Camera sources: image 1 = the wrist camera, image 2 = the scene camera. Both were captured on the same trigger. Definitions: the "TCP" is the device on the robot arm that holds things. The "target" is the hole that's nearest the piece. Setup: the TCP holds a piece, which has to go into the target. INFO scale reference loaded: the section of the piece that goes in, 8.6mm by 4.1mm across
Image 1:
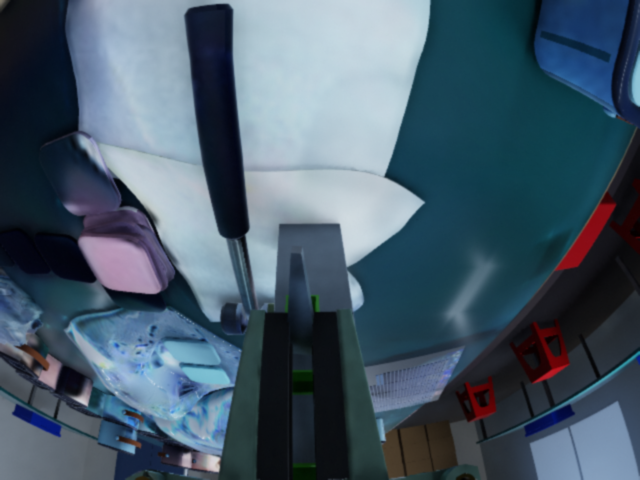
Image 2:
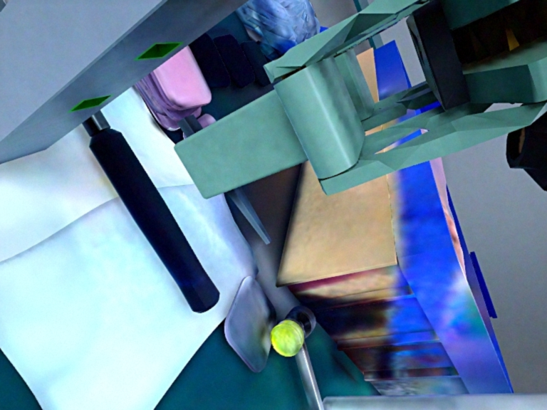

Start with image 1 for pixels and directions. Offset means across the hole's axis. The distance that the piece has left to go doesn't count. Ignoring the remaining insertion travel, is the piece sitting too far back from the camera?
Yes.
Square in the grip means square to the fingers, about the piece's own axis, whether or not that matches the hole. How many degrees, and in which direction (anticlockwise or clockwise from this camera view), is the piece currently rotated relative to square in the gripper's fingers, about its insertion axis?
6°, clockwise
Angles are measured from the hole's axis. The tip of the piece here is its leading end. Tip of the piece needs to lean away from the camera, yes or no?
No
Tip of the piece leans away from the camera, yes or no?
Yes
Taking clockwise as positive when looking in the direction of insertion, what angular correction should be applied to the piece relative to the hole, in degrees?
-7°
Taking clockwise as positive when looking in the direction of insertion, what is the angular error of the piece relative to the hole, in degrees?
7°
